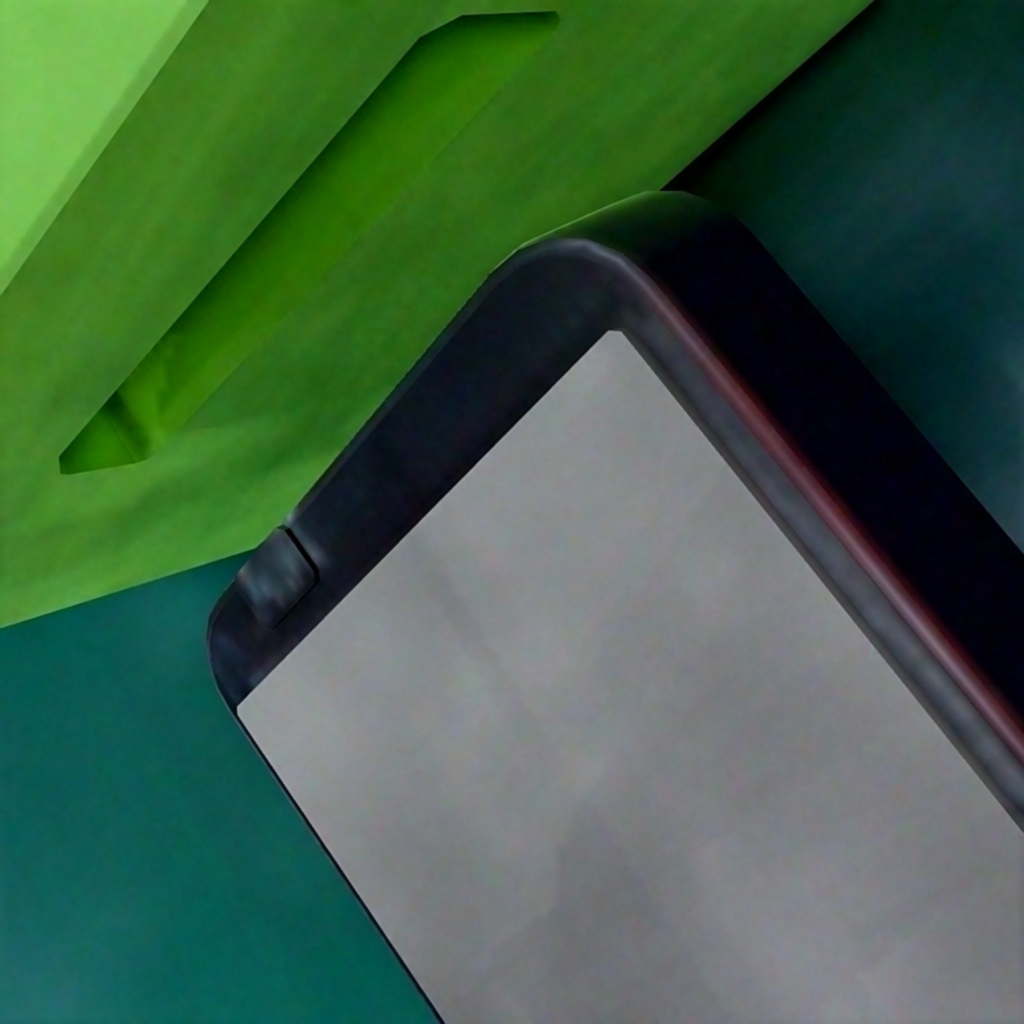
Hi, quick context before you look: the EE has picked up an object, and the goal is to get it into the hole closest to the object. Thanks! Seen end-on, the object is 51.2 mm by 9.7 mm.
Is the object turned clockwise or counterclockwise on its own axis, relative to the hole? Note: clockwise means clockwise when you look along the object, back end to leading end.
counterclockwise
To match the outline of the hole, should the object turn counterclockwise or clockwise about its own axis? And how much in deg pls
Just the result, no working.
clockwise, 7.6°
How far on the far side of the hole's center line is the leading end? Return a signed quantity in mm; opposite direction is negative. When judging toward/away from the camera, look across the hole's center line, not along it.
-6
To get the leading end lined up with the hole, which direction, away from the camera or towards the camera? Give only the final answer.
away
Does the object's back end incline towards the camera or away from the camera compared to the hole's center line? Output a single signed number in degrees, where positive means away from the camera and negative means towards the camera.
-2.3
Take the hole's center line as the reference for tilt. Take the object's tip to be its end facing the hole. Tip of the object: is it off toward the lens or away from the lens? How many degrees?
Away from the lens, 2.3°
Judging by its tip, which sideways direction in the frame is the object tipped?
Left
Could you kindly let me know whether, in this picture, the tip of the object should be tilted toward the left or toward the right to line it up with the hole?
The tip should be tilted toward the right.
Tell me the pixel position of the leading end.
(377, 434)
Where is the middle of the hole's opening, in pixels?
(275, 273)
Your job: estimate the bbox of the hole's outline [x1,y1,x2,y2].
[61, 12, 560, 474]
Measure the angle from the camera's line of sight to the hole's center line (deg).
64.6°
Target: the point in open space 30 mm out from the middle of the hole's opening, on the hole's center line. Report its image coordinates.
(496, 614)
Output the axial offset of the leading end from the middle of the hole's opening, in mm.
16 mm
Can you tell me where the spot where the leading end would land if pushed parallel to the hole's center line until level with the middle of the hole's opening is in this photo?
(251, 240)
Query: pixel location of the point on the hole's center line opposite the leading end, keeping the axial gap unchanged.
(390, 450)
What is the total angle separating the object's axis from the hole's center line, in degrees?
4.0°
